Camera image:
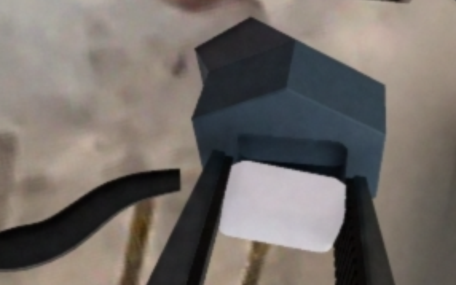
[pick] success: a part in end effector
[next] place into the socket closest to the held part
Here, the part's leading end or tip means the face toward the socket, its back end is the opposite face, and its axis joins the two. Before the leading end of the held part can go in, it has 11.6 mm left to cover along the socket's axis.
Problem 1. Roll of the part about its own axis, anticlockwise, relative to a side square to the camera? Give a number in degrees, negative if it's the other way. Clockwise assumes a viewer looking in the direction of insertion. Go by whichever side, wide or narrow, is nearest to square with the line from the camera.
-6

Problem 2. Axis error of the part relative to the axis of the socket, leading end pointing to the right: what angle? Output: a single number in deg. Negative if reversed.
-1

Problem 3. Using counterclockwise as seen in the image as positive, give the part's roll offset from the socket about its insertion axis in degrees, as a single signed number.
-12

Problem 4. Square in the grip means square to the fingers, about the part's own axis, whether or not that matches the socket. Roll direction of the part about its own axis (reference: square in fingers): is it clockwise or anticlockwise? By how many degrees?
1 degree clockwise

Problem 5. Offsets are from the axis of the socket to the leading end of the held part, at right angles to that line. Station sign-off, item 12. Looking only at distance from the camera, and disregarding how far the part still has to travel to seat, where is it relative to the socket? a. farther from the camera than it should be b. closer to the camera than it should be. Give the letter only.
b

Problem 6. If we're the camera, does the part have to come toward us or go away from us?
away from us
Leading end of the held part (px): x=285, y=185
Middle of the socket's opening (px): x=288, y=161
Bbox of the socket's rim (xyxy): [227, 132, 348, 188]
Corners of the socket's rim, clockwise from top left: x=227, y=132, x=348, y=142, x=344, y=188, x=235, y=179
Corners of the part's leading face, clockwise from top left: x=237, y=156, x=345, y=177, x=329, y=212, x=229, y=193
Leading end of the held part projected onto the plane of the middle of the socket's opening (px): x=290, y=157
